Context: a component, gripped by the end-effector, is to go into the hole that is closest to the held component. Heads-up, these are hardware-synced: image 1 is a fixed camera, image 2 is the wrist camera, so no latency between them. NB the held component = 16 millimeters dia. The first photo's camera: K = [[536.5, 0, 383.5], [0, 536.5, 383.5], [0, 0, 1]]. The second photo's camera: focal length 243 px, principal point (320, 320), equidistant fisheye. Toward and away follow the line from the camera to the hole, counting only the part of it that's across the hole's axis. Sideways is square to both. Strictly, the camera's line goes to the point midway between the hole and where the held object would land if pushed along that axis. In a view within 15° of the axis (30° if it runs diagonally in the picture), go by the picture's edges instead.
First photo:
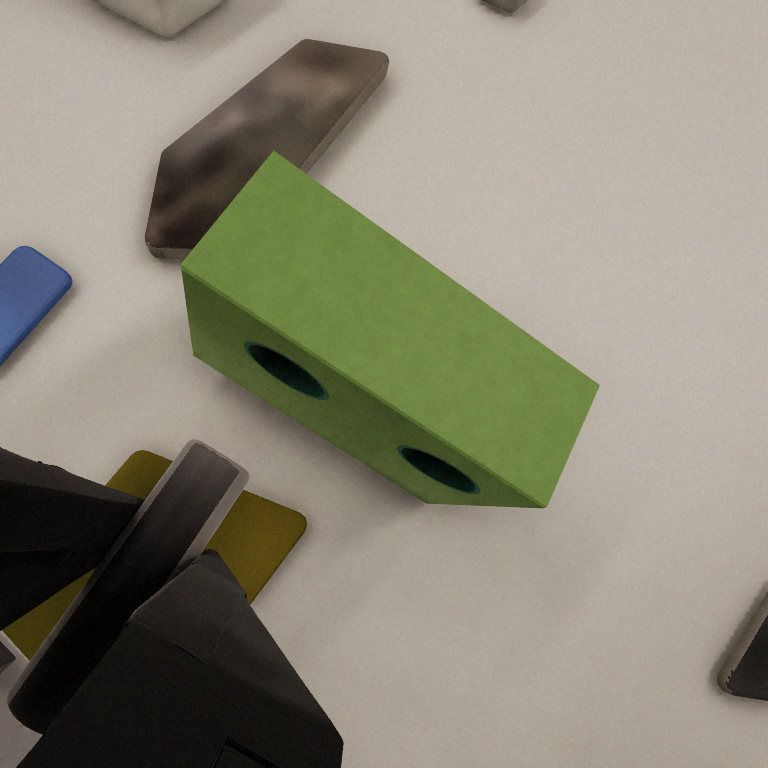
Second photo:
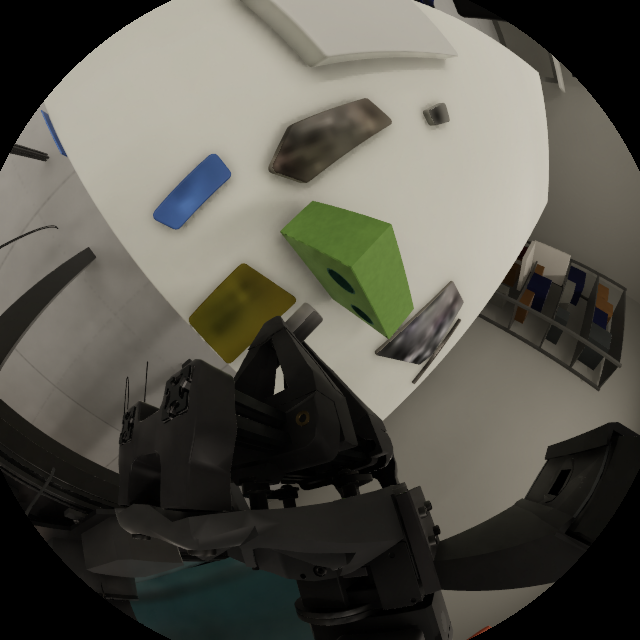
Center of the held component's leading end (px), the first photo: (222, 455)
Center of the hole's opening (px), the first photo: (286, 372)
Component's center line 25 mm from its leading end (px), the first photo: (153, 556)
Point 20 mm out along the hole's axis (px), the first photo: (239, 441)
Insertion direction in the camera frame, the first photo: [0.48, -0.81, 0.32]
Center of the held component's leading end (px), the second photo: (314, 310)
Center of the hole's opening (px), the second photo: (340, 281)
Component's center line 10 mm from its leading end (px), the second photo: (303, 321)
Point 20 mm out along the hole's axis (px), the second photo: (319, 304)
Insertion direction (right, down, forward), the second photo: [0.67, -0.74, 0.05]
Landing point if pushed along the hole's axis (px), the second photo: (341, 281)
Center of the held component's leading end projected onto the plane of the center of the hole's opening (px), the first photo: (282, 367)
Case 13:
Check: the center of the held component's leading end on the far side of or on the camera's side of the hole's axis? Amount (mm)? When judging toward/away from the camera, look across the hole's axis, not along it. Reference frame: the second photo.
2.1 mm to the camera's side
